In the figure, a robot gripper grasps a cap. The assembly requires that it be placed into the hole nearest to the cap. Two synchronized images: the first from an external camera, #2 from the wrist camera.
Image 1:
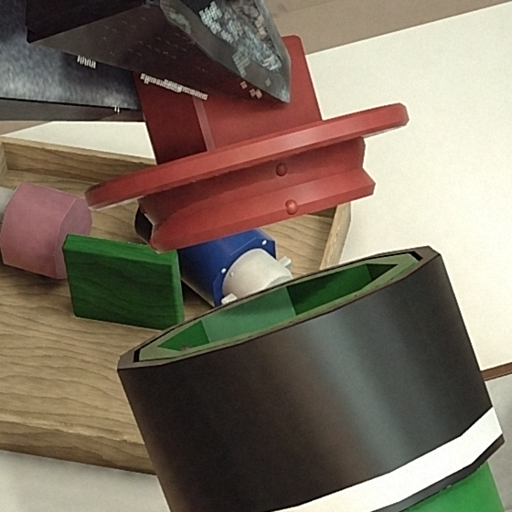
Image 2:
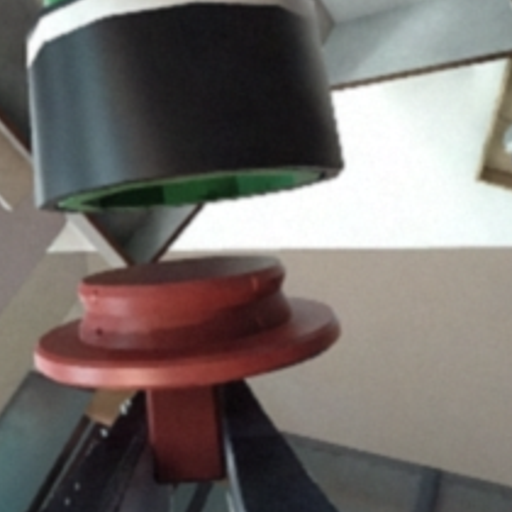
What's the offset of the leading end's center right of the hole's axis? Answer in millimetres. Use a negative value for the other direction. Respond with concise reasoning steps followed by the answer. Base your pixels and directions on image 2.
Leading end at (181, 269), hole at (191, 193)
Gap along the axis ≈ 14.4 mm
Pushed straight in, it lands at (172, 195)
Its miss has a component of 18.4 px left
Scale that way ≈ 4.93 px/mm
Offset = 18.4 / 4.93 = 3.7 mm
Answer: -3.7
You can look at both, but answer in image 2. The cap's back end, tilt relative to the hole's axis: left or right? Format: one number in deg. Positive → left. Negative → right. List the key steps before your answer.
Leading end at (181, 269)
30 mm back along its center line: (197, 432)
If it were straight, that would be at (200, 437)
The difference has a component of 2.4 px left
At about 5.35 px/mm, that's 2.4 / 5.35 = 0.4 mm
Its back end leans asin(0.4 / 30) = 1° that way, so its leading end points right
Answer: 1
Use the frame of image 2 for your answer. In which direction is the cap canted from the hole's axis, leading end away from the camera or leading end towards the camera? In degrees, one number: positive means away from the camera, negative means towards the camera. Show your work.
If it were straight, the cap would be seen about 90° from end-on
It's seen about 96° from end-on
Its back end leans 96 - 90 = 6° away from the camera, so its leading end points towards the camera
Answer: -6
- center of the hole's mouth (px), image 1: (277, 305)
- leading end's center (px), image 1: (265, 224)
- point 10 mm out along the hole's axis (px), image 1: (258, 252)
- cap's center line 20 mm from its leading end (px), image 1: (234, 112)
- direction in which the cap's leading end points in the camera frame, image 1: [0.26, 0.95, 0.14]
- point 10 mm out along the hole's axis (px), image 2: (197, 243)
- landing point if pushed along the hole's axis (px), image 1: (293, 301)
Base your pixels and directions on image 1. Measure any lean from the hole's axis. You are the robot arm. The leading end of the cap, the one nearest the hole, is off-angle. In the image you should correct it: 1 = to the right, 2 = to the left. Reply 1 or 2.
1
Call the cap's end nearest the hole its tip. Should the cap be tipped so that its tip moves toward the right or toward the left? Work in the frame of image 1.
Its tip should move toward the right.
